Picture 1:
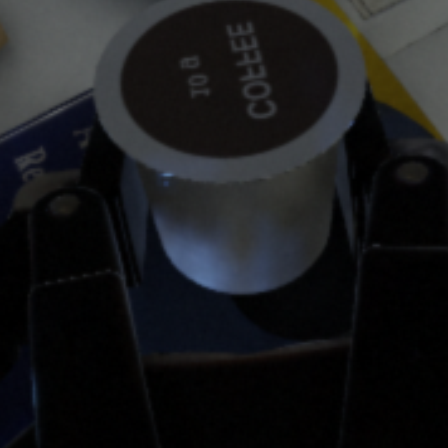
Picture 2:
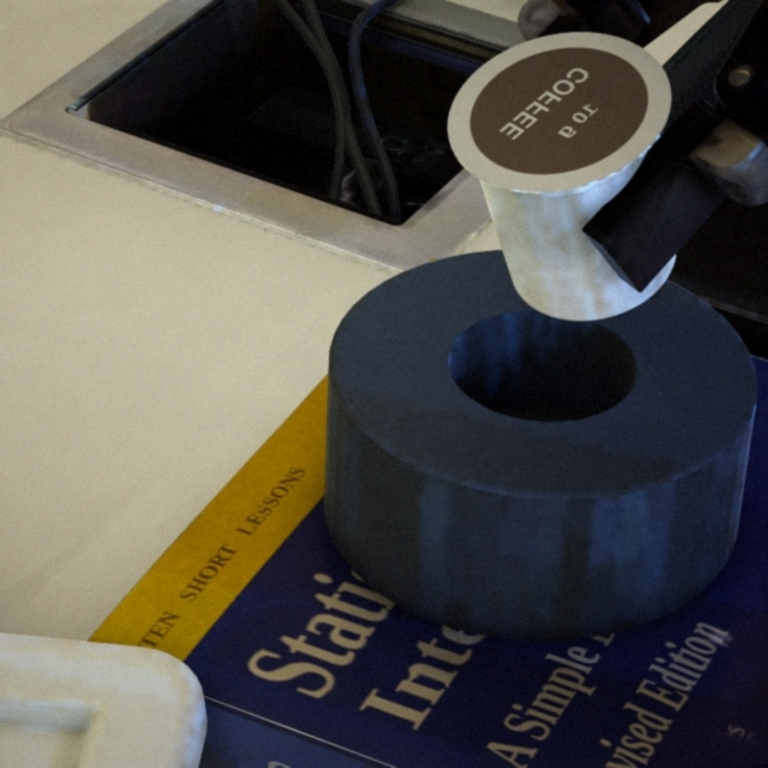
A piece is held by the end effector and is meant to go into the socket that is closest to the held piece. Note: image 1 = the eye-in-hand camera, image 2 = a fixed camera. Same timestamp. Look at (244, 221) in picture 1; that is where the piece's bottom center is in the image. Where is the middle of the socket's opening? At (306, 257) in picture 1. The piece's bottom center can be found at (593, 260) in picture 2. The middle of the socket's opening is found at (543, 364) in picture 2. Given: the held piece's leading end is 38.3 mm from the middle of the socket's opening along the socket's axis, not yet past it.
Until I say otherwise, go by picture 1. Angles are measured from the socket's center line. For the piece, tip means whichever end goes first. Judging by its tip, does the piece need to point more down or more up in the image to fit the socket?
up

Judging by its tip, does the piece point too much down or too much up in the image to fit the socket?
down

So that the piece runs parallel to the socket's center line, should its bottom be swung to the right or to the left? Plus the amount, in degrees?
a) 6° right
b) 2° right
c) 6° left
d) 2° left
d

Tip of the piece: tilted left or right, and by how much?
Right by 2°
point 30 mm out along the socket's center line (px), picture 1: (313, 229)
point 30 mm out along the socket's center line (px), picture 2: (552, 257)
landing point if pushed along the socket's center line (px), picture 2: (580, 399)
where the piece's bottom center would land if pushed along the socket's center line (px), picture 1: (247, 258)
